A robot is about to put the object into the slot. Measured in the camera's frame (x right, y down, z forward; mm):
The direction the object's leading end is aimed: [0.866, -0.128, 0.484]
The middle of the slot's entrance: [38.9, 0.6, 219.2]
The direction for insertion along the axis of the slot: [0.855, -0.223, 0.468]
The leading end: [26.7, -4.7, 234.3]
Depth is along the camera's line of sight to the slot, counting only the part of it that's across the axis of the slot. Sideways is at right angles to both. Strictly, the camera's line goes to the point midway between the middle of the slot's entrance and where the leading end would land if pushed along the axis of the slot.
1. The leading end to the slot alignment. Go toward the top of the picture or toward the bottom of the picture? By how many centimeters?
0.88 cm down

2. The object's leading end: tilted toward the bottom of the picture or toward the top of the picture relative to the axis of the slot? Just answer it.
Down

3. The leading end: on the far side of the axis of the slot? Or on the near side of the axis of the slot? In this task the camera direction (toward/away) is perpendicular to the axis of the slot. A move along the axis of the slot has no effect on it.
Far side

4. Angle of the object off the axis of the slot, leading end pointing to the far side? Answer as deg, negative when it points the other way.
1
